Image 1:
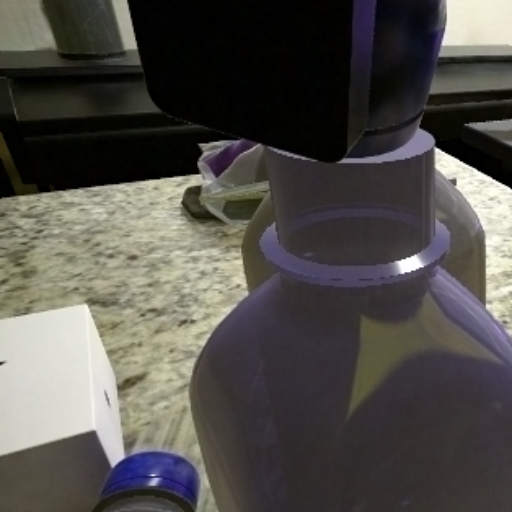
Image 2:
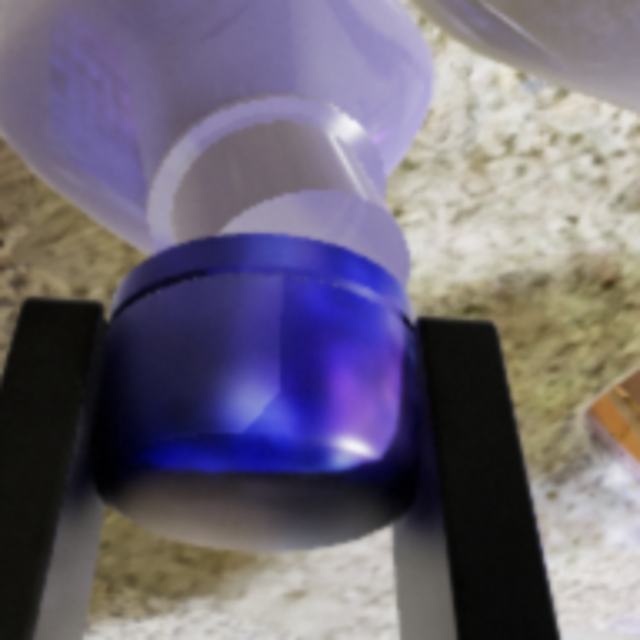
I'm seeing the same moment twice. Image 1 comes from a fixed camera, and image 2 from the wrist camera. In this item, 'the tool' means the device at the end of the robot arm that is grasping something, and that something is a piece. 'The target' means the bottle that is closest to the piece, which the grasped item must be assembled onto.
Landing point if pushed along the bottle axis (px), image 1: (319, 146)
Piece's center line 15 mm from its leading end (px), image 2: (257, 464)
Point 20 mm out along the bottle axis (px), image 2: (354, 418)
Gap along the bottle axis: 8.1 mm
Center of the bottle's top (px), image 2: (302, 287)
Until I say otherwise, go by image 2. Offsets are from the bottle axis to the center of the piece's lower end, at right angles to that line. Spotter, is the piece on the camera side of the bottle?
Yes
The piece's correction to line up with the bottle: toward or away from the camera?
Away
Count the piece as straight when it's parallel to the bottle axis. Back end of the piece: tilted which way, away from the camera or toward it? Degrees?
Away from the camera, 15°
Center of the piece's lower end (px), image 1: (312, 88)
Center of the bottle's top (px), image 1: (351, 137)
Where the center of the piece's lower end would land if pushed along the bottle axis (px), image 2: (248, 275)
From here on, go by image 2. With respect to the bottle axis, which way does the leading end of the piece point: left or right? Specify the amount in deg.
Right, 18°
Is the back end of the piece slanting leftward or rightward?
It slants leftward.
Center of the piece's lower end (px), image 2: (263, 322)
